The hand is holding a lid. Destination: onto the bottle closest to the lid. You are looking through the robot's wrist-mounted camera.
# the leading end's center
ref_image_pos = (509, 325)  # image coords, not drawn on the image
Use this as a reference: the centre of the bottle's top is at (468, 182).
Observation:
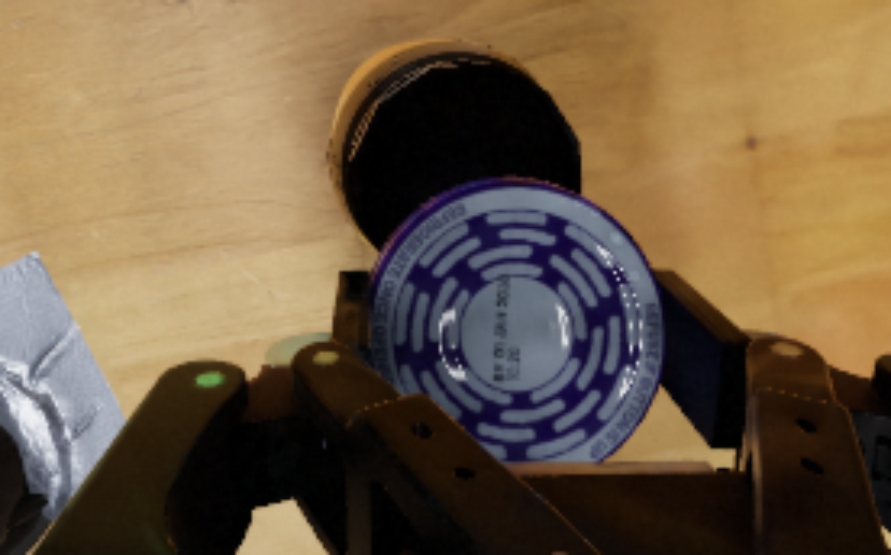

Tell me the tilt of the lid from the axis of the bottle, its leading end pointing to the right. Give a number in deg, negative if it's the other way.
2

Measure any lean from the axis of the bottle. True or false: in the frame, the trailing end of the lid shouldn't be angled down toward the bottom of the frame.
False

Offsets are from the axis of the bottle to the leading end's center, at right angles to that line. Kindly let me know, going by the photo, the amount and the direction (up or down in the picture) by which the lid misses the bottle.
Down, 28.4 mm

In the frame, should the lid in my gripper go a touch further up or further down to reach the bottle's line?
up
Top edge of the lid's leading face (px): (507, 176)
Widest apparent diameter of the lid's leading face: 301 px
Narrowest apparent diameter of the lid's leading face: 294 px
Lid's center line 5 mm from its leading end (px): (513, 330)
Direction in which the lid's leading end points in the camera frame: [-0.03, 0.05, 1.00]

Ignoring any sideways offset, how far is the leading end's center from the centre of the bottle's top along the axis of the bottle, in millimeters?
Unclear when looking along the axis: about 11 to 30 mm. A look from the side would settle it.
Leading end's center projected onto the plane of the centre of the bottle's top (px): (488, 290)
